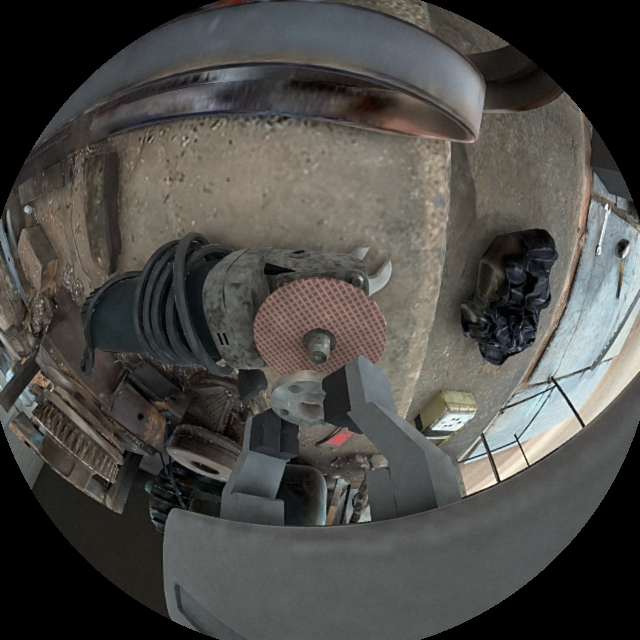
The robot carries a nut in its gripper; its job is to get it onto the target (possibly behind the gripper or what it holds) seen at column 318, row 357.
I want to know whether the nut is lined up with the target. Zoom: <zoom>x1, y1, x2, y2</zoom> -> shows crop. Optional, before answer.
<zoom>250, 320, 360, 430</zoom>
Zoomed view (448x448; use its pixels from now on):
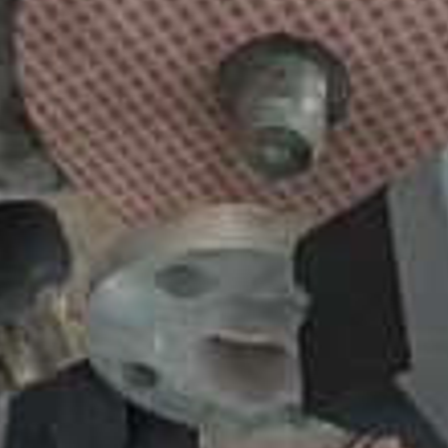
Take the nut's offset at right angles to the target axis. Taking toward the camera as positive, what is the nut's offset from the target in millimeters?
-3.7 mm
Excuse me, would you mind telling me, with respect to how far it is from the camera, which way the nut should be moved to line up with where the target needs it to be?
Nearer the camera
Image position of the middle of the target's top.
(277, 152)
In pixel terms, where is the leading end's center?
(247, 312)
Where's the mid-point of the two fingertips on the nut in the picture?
(237, 309)
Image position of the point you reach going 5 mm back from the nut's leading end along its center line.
(243, 355)
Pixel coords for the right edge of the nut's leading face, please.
(405, 324)
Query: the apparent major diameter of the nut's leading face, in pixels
317
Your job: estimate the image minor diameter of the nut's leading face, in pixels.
192
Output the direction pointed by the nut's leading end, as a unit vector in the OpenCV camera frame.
[0.05, -0.55, 0.83]
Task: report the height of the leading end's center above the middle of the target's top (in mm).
18.8
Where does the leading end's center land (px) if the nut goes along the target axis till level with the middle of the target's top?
(260, 176)
